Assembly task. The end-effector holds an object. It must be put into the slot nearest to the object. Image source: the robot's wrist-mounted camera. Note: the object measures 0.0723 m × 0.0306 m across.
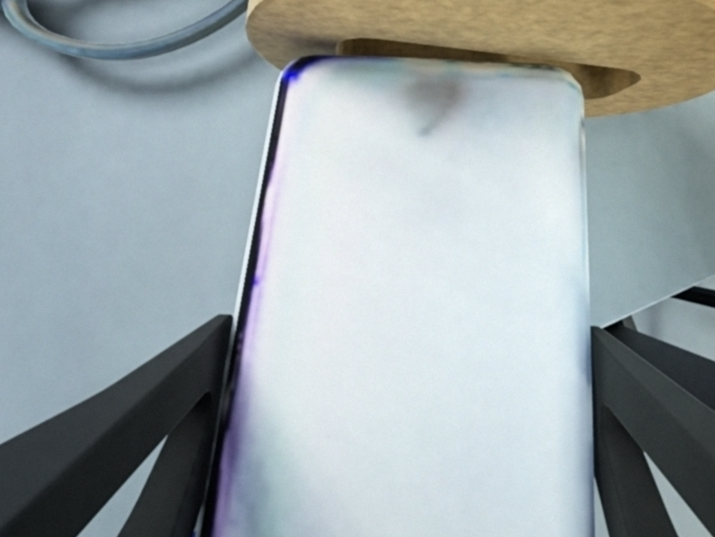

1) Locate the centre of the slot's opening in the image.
(483, 73)
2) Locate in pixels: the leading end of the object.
(430, 74)
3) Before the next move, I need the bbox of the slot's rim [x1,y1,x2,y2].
[335, 39, 641, 99]
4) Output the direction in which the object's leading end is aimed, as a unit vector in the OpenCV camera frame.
[0.08, -0.94, 0.33]
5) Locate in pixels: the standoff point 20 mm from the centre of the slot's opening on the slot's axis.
(478, 149)
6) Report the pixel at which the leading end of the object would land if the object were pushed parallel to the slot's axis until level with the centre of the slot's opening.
(431, 65)
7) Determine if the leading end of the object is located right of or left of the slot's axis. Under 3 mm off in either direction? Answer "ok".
left
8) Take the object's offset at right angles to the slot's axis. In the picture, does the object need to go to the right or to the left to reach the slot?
It needs to go to the right.
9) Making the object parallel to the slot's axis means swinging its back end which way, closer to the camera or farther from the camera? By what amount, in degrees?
farther, 12 degrees
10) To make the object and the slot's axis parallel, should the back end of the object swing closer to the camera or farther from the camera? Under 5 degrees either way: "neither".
farther
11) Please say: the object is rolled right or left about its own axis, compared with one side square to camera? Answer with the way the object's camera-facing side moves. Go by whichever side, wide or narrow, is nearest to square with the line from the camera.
left
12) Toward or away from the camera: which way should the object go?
Away from the camera
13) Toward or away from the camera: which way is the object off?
Toward the camera
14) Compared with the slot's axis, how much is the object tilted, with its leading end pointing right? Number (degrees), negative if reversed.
-1
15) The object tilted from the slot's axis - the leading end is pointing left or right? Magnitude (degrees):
left, 1 degree
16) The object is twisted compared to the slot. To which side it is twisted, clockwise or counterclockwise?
Counterclockwise
